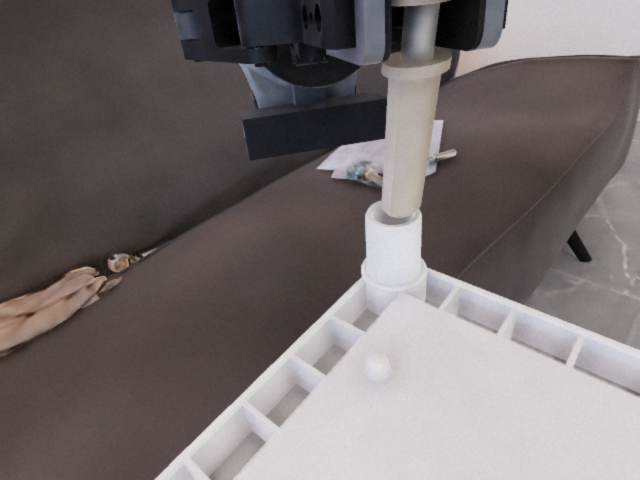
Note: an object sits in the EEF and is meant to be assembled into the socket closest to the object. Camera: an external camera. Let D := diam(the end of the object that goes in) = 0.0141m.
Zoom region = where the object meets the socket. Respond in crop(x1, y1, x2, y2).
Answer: crop(290, 50, 490, 250)
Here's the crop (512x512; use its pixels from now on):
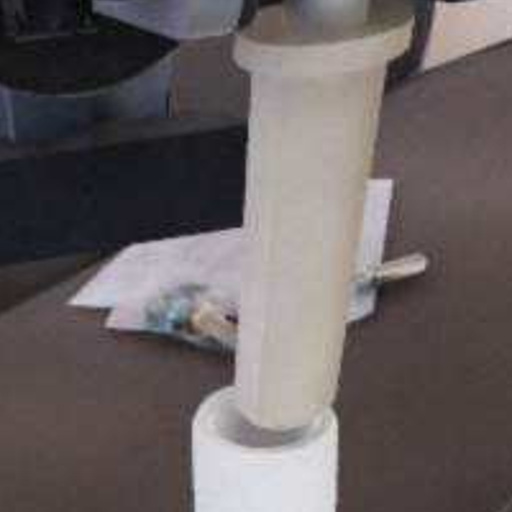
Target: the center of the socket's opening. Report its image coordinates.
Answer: [263, 415]
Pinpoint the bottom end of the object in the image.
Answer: [282, 408]
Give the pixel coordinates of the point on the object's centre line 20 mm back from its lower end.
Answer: [290, 279]
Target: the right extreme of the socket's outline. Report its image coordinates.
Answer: [319, 414]
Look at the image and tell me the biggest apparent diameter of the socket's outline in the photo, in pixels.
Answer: 110
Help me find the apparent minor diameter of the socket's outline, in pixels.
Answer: 60
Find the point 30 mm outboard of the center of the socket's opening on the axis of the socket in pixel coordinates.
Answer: [262, 212]
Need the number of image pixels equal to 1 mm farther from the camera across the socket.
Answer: 4.0
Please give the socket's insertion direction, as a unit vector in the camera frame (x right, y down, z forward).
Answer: [0.11, 0.80, 0.60]
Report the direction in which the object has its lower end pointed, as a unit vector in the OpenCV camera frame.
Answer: [0.08, 0.75, 0.66]
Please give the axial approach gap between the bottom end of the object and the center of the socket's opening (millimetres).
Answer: 3.0
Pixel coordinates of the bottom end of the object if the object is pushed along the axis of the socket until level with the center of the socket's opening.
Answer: [282, 426]
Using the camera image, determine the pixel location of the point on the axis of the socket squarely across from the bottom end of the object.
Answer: [263, 397]
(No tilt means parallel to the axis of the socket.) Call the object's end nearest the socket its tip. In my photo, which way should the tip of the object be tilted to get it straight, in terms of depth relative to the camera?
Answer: Toward the camera
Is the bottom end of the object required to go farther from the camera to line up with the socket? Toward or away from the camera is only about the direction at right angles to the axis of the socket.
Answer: yes
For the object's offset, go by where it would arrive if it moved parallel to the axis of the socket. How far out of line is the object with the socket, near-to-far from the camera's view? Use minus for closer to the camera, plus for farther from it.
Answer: -2.9 mm
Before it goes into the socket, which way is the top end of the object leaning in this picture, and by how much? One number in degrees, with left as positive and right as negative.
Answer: -2°
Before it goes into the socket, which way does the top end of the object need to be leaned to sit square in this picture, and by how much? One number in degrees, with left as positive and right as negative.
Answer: 2°
